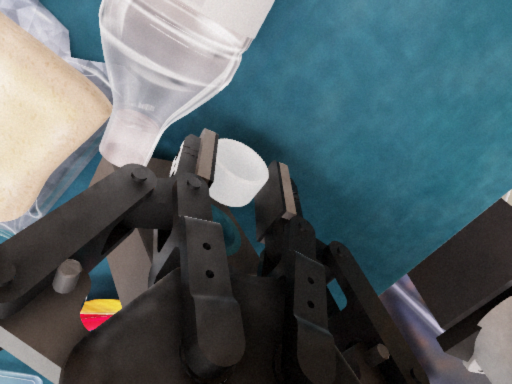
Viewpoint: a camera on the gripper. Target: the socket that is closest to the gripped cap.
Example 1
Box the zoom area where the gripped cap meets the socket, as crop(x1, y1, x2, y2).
crop(130, 140, 260, 270)
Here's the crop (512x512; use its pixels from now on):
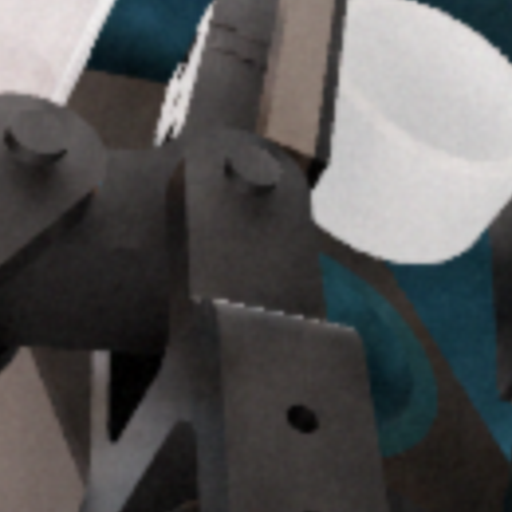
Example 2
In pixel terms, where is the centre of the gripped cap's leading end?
x=372, y=178
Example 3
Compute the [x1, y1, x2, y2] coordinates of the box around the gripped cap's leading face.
[262, 93, 475, 270]
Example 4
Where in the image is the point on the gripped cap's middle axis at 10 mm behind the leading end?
x=408, y=124
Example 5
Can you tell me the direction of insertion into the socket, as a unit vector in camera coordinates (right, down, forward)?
[-0.54, 0.73, 0.42]
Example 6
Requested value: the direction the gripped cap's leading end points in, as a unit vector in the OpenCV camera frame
[-0.50, 0.66, 0.56]
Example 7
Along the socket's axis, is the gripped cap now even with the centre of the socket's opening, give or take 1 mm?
no
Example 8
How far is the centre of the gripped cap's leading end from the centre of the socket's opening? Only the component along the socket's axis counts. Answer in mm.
24 mm
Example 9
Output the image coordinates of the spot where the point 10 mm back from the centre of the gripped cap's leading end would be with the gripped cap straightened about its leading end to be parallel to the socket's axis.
x=412, y=119
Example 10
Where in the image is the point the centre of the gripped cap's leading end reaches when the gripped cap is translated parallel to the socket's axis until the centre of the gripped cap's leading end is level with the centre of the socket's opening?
x=284, y=306
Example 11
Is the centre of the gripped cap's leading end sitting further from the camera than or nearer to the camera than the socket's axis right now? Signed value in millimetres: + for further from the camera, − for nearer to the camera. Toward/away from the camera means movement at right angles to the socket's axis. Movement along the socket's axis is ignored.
3
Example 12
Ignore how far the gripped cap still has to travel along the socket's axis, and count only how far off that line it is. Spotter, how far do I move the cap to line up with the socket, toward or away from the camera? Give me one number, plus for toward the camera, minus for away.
+3 mm
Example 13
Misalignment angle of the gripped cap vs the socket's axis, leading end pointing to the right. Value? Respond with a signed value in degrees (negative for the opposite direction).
0
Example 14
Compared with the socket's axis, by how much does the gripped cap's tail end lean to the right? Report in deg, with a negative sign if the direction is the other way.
0
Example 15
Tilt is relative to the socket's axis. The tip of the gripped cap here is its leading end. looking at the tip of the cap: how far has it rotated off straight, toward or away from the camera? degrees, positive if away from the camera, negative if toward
+10°
